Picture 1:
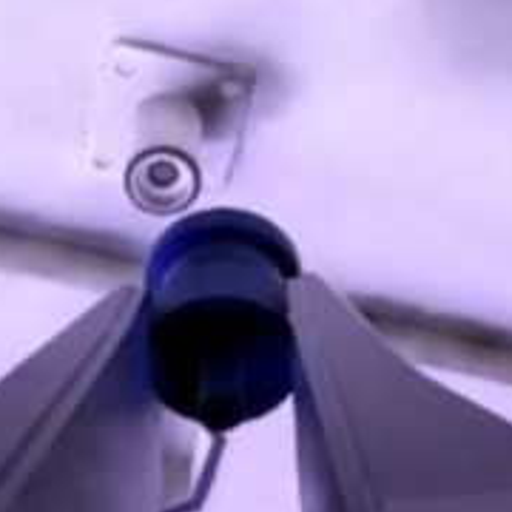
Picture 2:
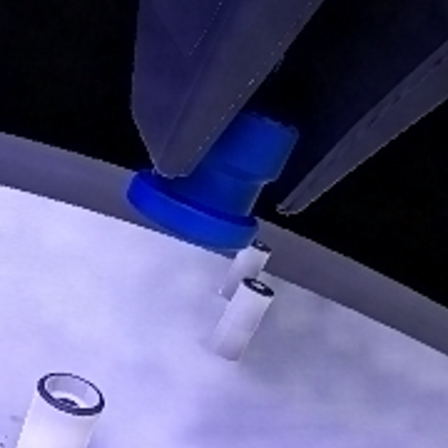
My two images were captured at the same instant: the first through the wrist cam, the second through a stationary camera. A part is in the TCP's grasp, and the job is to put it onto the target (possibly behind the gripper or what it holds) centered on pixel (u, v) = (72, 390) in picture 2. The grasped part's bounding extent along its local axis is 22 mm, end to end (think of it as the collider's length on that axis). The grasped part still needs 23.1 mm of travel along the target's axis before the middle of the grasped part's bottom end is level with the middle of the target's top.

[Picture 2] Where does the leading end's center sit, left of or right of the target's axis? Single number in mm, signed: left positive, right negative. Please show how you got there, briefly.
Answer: Leading end at (187, 221), target at (72, 390)
Gap along the axis ≈ 23.1 mm
Pushed straight on, it lands at (113, 385)
Its miss has a component of 36.3 px right
Scale that way ≈ 8.16 px/mm
Offset = 36.3 / 8.16 = 4.4 mm
=> -4.4
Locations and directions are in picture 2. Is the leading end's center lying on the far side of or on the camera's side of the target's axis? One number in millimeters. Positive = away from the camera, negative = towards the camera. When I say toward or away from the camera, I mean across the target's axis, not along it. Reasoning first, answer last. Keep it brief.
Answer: Picture 2: leading end at (187, 221), target at (72, 390)
Picture 1: leading end at (223, 273), target at (162, 183)
Let g be the gap along the axis, d the offset away from picture 2's camera, and s the offset to the right in picture 2
s ≈ 4.4 mm
In picture 2 it looks 22.5 mm out along the axis: 0.86 g + 0.5 d - 0.02 s = 22.5
In picture 1 it looks 8.1 mm out along the axis: 0.46 g - 0.81 d + 0.37 s = 8.1
Solving: g = 23.2 mm, d = 5.2 mm
=> 5.2
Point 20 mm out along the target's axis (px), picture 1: (157, 277)
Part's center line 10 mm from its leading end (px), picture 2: (224, 142)
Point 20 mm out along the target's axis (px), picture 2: (133, 241)
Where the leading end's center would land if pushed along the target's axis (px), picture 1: (221, 163)
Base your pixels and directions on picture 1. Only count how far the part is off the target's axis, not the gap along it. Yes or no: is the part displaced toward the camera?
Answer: Yes
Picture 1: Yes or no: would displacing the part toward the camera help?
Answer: No
